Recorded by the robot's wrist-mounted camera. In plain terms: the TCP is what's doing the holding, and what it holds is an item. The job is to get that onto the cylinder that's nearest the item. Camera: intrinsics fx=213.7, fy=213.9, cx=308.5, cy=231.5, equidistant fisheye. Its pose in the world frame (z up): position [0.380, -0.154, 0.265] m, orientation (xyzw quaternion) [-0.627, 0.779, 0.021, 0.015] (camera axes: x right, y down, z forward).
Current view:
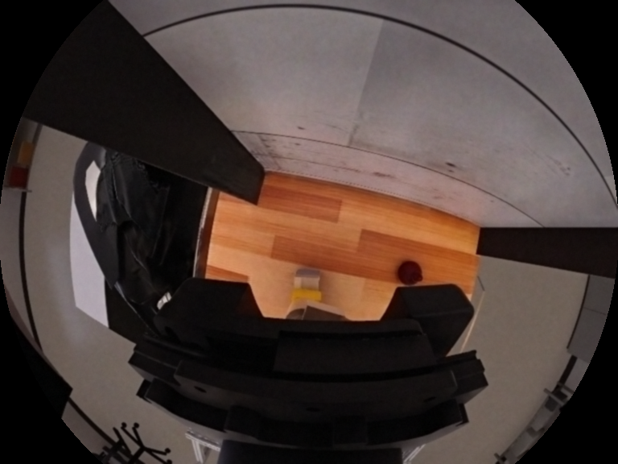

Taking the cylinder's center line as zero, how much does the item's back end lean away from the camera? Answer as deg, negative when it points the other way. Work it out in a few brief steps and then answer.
Leading end at [320, 320]
10 mm back along its center line: [320, 325]
If it were straight, that would be at [320, 325]
The difference has a component of 0.0 px toward the camera
At about 1.16 px/mm, that's 0.0 / 1.16 = 0.0 mm
Its back end leans asin(0.0 / 10) = 0° that way
So: 0
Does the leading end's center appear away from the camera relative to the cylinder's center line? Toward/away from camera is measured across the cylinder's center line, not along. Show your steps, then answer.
Leading end at [320, 320], cylinder at [302, 324]
Gap along the axis ≈ 3.2 mm
Pushed straight on, it lands at [320, 318]
Its miss has a component of 7.9 px toward the camera
Scale that way ≈ 1.08 px/mm
Offset = 7.9 / 1.08 = 7.3 mm
So: No
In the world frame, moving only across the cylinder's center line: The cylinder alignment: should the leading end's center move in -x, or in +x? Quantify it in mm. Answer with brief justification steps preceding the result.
Move right ≈ -14.4 mm, along [-0.29, -0.96, 0.00]
Move away from the camera ≈ 7.3 mm, along [-0.96, 0.29, 0.00]
x: -14.4 × -0.29 + 7.3 × -0.96 = -2.8 mm
So: 2.8 mm -x
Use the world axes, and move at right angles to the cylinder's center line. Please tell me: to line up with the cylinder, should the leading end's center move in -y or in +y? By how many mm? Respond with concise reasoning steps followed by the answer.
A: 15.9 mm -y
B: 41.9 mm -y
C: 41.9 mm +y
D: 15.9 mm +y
Move right ≈ -14.4 mm, along [-0.29, -0.96, 0.00]
Move away from the camera ≈ 7.3 mm, along [-0.96, 0.29, 0.00]
y: -14.4 × -0.96 + 7.3 × 0.29 = 15.9 mm
So: D
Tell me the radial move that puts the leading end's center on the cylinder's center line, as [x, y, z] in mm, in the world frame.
[-2.8, 15.9, 0.0]
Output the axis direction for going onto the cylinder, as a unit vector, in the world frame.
[0.00, 0.00, -1.00]
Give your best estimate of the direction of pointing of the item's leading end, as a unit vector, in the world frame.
[0.00, -0.01, -1.00]
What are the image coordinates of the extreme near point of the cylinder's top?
[303, 308]
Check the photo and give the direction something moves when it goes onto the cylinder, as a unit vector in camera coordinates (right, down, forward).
[0.05, -0.01, 1.00]
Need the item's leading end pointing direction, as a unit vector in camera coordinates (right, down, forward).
[0.06, -0.01, 1.00]
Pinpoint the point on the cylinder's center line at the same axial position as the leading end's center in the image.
[301, 326]
